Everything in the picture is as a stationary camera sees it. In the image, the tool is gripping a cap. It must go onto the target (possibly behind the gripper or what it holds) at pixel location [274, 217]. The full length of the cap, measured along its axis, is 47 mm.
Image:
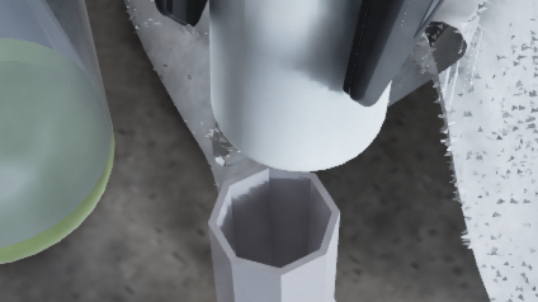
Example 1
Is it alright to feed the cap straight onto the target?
No. Tilt the cap's rear end 2.5° left and 4.1° to the near side, pivoting on its lower end. Shift the cap 4.5 mm left and 6.7 mm to the near side. Then slide it straight on.
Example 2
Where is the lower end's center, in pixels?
(298, 107)
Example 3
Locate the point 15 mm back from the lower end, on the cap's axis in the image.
(303, 48)
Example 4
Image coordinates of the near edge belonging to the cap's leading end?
(299, 176)
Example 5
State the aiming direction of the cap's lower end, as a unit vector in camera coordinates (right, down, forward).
[-0.09, 0.55, 0.83]
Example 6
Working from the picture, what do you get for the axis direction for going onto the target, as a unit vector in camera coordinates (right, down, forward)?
[-0.05, 0.49, 0.87]
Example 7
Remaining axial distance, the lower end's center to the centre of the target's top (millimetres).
26.3 mm
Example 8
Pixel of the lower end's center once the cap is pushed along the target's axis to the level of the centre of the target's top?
(297, 186)
